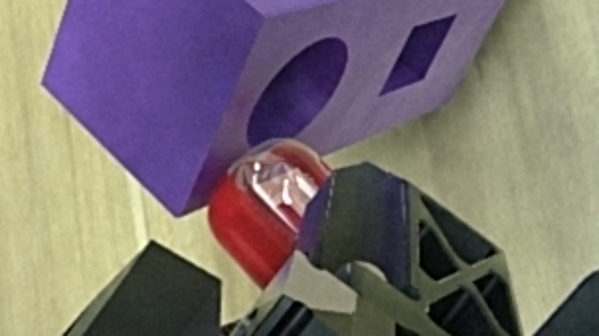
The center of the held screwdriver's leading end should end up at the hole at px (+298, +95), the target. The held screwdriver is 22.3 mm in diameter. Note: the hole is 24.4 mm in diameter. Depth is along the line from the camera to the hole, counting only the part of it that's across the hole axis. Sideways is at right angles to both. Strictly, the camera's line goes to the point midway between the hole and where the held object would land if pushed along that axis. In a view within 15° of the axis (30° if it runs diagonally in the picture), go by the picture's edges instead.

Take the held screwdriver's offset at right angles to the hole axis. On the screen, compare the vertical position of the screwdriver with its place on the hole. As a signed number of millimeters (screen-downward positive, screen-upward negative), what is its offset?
+16.2 mm
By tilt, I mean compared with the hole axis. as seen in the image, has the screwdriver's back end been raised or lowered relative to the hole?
it's been lowered.
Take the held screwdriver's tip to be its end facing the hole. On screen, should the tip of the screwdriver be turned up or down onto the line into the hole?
down
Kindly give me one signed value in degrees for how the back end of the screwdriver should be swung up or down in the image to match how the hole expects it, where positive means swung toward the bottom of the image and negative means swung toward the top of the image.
-3.0°
